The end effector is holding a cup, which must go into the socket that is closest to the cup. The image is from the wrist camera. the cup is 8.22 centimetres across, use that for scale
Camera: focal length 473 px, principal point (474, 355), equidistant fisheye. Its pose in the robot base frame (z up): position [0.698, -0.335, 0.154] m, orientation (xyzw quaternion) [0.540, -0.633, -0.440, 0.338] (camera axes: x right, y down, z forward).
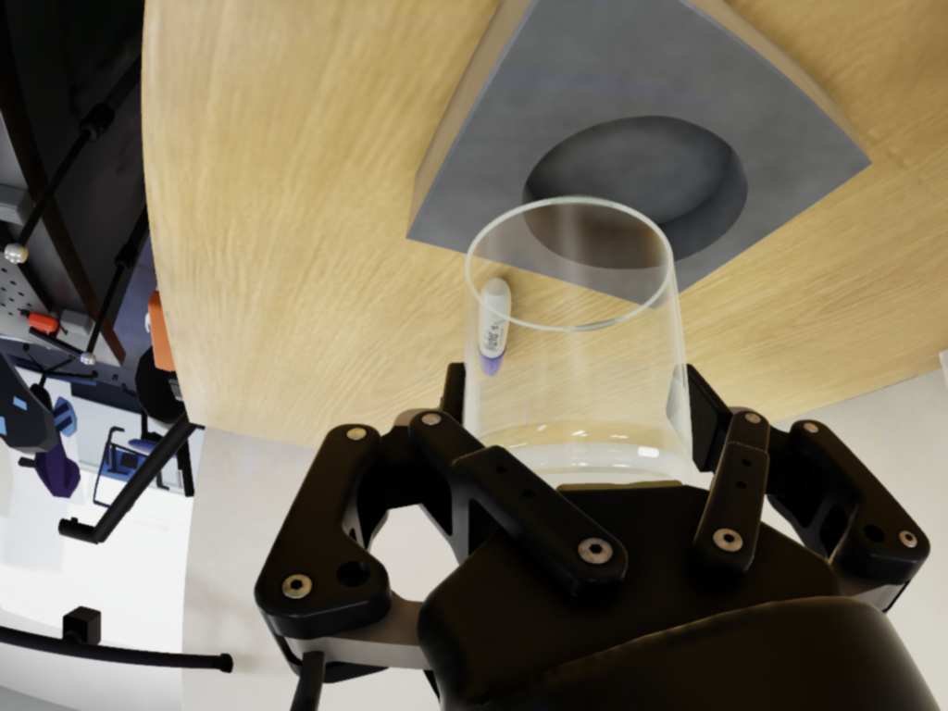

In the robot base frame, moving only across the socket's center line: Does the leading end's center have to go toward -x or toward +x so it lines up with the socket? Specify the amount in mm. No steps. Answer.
22.1 mm +x
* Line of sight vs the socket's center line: 50°
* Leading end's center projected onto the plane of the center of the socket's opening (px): (568, 243)
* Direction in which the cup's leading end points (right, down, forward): [0.06, -0.88, 0.47]
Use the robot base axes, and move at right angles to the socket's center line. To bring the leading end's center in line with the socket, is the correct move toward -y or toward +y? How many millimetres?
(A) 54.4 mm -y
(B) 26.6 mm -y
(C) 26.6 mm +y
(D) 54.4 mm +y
B
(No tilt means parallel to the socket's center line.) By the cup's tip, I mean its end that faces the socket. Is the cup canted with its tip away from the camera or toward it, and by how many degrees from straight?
Tip away from the camera, 6°
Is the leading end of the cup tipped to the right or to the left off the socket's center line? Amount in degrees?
1° left
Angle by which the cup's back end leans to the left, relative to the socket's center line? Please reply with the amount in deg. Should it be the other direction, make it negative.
-1
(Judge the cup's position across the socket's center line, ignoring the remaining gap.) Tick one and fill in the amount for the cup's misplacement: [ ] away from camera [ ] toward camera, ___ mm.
Away from camera, 18.9 mm
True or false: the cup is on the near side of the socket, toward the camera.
False
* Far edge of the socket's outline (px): (639, 269)
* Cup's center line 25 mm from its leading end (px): (573, 325)
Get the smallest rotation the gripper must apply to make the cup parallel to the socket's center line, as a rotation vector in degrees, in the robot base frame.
[0, -6, 0]
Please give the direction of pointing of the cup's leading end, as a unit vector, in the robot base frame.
[-0.10, 0.00, -0.99]
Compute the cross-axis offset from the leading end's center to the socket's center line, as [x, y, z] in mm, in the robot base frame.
[22.1, -26.6, 0.0]
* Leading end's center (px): (570, 271)
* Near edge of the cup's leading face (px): (552, 194)
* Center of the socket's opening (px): (638, 206)
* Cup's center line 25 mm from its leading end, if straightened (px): (573, 328)
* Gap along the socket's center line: 13.7 mm
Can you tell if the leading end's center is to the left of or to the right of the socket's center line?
Left
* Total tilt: 6°
